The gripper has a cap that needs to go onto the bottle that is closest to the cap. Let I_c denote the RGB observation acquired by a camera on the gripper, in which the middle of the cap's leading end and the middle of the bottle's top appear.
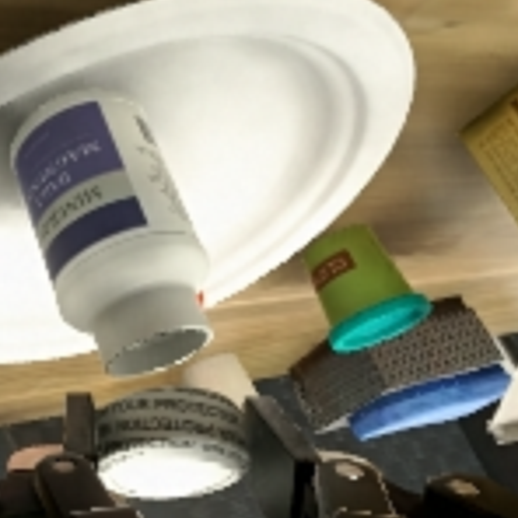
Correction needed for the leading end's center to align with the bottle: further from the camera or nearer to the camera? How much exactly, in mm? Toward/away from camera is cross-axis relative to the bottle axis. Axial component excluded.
Unclear from this view: probably between 7.0 mm nearer and 6.0 mm further. I'd look again from closer, or from another side.
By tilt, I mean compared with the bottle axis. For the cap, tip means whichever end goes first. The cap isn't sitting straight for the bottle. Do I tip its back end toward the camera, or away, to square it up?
Away
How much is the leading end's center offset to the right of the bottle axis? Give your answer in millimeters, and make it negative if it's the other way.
-4.6
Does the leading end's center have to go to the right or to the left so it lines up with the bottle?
right
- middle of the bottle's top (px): [158, 354]
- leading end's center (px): [164, 418]
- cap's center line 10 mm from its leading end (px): [169, 453]
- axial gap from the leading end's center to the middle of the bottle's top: 18.7 mm
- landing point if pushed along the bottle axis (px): [141, 355]
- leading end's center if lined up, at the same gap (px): [182, 415]
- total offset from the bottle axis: 5.8 mm
